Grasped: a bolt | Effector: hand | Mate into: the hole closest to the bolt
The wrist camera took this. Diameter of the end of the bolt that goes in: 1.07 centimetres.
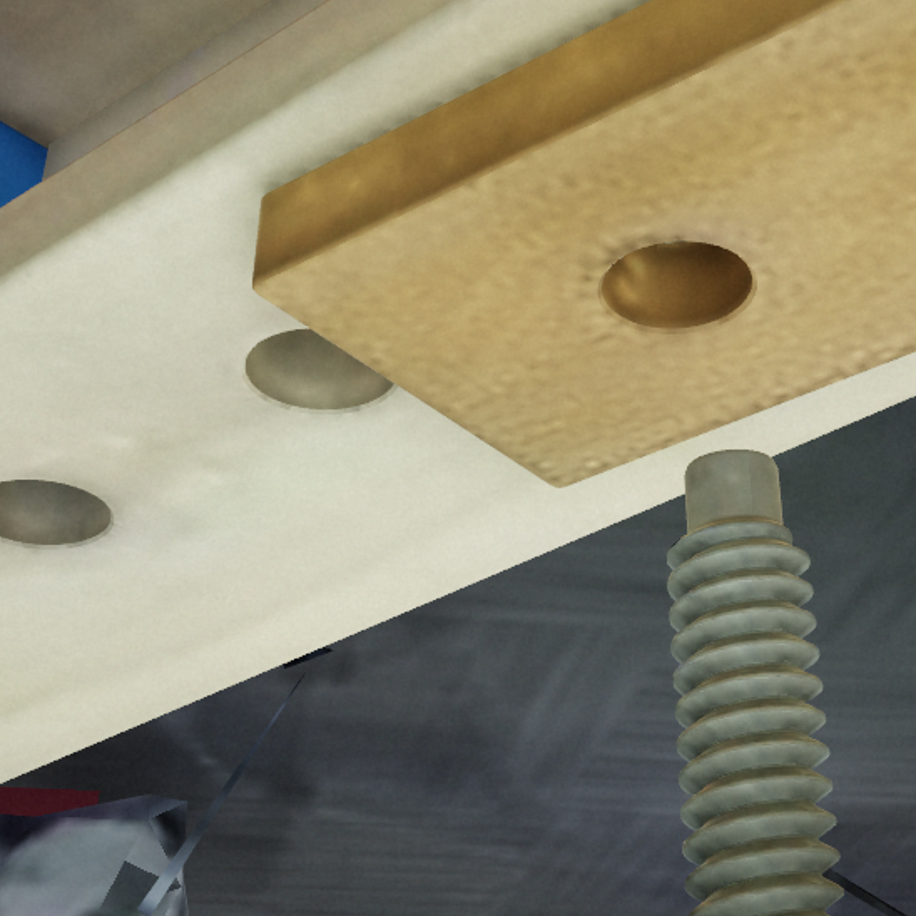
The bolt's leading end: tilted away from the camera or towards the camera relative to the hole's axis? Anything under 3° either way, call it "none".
Towards
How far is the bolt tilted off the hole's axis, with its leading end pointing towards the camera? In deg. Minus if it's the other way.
+6
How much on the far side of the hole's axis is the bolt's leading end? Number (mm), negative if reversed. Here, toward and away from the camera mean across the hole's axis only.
+5.9
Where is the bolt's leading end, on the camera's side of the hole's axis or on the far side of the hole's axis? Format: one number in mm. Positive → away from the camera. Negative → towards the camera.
+5.9
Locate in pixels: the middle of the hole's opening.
(677, 289)
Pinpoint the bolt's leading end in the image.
(730, 465)
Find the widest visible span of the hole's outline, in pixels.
151 px
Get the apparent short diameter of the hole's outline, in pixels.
87 px
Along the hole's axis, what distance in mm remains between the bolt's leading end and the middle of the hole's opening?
13.2 mm
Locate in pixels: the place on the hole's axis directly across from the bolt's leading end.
(687, 430)
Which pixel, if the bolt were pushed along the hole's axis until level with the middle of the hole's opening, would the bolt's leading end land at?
(718, 327)
